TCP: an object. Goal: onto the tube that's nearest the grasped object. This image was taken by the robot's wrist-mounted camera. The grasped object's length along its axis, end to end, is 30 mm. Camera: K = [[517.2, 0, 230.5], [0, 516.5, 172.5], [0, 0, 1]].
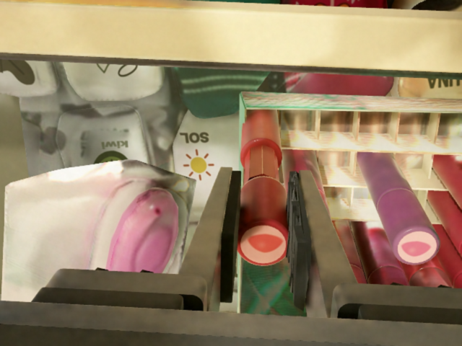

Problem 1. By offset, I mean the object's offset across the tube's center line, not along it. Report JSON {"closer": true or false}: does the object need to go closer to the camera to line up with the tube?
{"closer": true}
